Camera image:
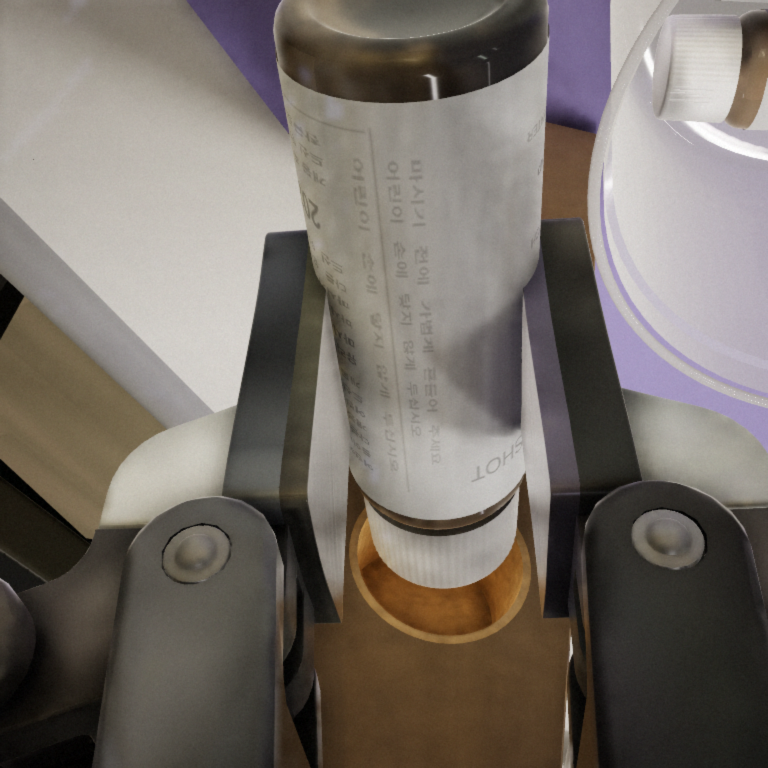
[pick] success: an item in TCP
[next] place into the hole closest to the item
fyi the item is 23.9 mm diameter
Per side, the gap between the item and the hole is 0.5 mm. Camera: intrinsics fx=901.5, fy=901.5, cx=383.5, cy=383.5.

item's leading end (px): (443, 528)
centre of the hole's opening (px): (440, 556)
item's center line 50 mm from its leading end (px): (425, 254)
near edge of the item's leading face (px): (421, 588)
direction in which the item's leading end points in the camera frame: [0.09, 0.70, 0.71]
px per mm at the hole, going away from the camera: 5.8
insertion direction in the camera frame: [-0.14, 0.65, 0.75]
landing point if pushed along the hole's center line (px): (438, 542)
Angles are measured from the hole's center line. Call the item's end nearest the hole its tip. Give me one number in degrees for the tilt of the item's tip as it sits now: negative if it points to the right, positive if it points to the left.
-13°
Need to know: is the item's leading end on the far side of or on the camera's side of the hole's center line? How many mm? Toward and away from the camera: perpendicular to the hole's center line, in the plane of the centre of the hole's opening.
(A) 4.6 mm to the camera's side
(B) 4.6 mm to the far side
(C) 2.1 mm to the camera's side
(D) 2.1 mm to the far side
D
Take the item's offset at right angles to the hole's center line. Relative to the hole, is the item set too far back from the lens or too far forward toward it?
Too far back from the lens, 2.1 mm.
